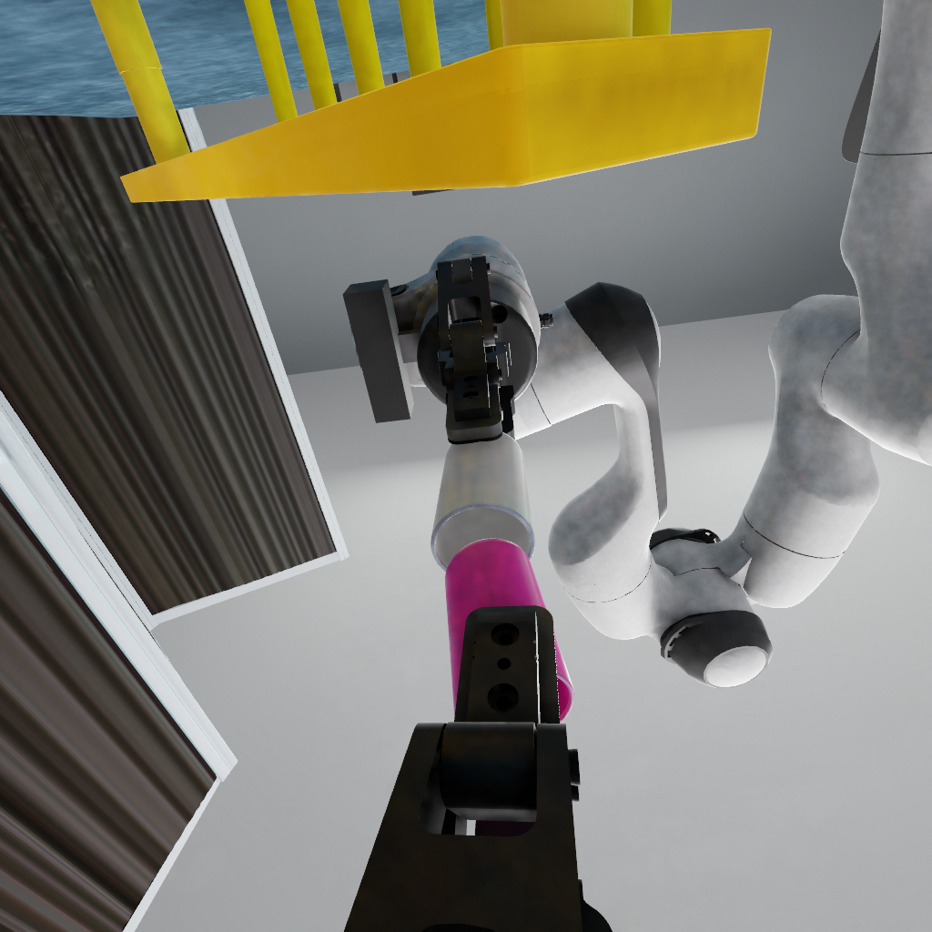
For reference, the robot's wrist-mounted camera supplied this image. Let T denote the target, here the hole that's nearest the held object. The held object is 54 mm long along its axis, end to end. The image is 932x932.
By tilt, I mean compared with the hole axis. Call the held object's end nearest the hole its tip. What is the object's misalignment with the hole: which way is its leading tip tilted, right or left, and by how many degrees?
Left, 9 degrees

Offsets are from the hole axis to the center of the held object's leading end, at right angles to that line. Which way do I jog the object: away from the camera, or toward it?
toward

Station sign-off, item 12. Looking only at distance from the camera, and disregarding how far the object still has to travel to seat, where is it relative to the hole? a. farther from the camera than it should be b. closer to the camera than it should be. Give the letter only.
a
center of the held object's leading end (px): (486, 566)
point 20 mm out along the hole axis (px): (484, 589)
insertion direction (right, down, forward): [0.01, -0.54, 0.84]
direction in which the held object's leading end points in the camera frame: [-0.15, -0.51, 0.85]
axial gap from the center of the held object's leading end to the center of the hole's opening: 0.003 m
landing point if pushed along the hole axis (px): (486, 560)
